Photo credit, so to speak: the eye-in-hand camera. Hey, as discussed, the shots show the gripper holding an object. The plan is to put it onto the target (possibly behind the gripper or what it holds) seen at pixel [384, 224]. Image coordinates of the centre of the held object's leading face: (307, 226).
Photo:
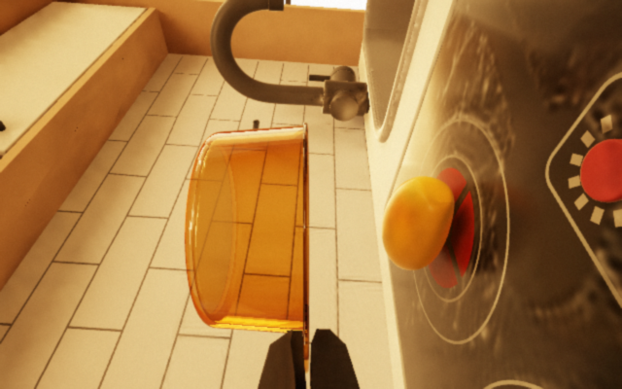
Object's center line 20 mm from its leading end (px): (259, 227)
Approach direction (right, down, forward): [1.00, 0.06, 0.01]
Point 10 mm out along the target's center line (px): (361, 223)
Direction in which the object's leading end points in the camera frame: [1.00, 0.00, 0.02]
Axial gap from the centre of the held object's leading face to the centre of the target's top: 32.6 mm
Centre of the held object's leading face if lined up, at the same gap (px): (308, 219)
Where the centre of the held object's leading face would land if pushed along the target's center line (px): (385, 231)

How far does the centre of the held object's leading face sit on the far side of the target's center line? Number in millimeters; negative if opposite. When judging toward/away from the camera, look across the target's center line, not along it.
-1.9
